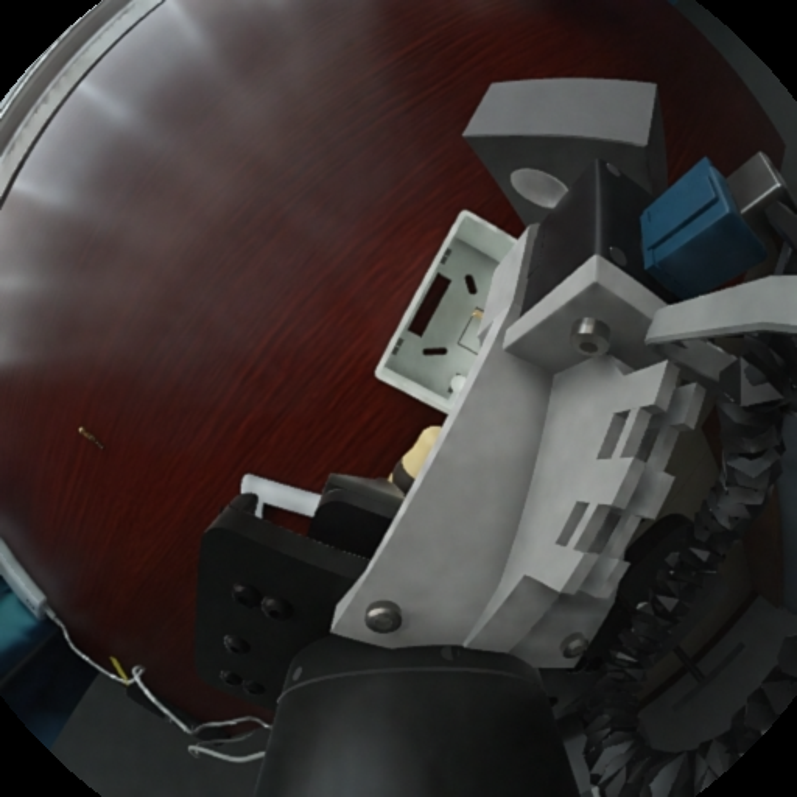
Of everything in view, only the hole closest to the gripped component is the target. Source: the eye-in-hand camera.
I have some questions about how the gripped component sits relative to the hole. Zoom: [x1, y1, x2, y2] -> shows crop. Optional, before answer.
[390, 100, 770, 480]
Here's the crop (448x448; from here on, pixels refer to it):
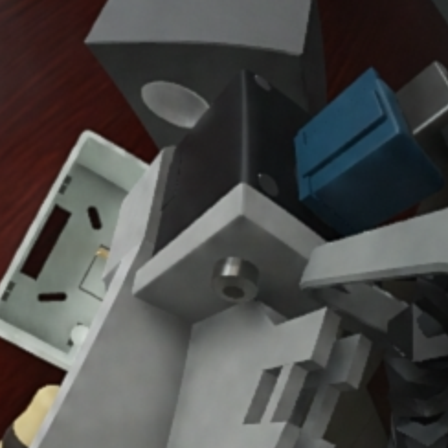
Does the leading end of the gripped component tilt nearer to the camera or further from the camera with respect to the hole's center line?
Nearer
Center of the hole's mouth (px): (176, 105)
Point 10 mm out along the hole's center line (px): (168, 126)
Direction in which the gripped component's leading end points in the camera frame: [0.38, -0.84, -0.39]
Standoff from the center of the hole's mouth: 111.5 mm
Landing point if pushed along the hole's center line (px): (190, 111)
